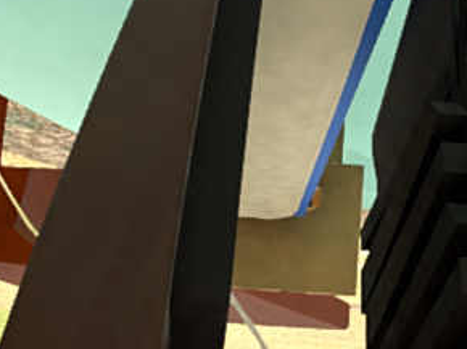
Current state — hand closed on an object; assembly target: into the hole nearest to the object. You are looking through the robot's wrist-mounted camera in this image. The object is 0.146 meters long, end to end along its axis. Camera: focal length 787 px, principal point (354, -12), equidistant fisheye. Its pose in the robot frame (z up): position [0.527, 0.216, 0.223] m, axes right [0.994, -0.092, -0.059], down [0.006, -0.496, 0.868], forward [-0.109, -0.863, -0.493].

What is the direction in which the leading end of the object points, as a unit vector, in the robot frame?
[-0.26, -0.96, 0.08]
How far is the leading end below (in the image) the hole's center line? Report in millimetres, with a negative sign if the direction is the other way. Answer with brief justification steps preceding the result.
Leading end at (263, 209), hole at (277, 194)
Gap along the axis ≈ 1.3 mm
Pushed straight in, it lands at (263, 209)
Its miss has a component of 15.1 px down in the image
Scale that way ≈ 6.01 px/mm
Offset = 15.1 / 6.01 = 2.5 mm
=> 2.5
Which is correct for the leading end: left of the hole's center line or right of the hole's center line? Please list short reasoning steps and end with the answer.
Leading end at (263, 209), hole at (277, 194)
Gap along the axis ≈ 1.3 mm
Pushed straight in, it lands at (263, 209)
Its miss has a component of 14.0 px left
Scale that way ≈ 6.08 px/mm
Offset = 14.0 / 6.08 = 2.3 mm
=> Left
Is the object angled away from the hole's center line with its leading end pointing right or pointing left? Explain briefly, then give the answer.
Leading end at (263, 209)
50 mm back along its center line: (300, 67)
If it were straight, that would be at (268, 208)
The difference has a component of 30.6 px right
At about 9.73 px/mm, that's 30.6 / 9.73 = 3.1 mm
Its back end leans asin(3.1 / 50) = 4° that way, so its leading end points left
=> Left
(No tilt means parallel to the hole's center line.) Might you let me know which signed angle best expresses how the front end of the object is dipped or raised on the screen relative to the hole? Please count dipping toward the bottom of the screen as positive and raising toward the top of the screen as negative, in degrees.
+17°
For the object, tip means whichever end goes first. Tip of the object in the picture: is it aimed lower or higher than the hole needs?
lower
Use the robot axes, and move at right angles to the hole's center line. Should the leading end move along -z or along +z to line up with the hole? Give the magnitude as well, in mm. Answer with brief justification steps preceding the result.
Move right ≈ 2.3 mm, along [0.97, -0.21, -0.09]
Move down in the image ≈ -2.5 mm, along [0.04, -0.24, 0.97]
z: 2.3 × -0.09 + -2.5 × 0.97 = -2.6 mm
=> 2.6 mm -z
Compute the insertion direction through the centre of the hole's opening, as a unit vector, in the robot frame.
[-0.22, -0.95, -0.22]
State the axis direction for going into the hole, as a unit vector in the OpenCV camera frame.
[-0.12, 0.28, 0.95]
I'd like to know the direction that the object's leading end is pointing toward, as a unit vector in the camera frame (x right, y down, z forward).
[-0.18, 0.55, 0.82]
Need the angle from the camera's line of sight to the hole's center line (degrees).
2
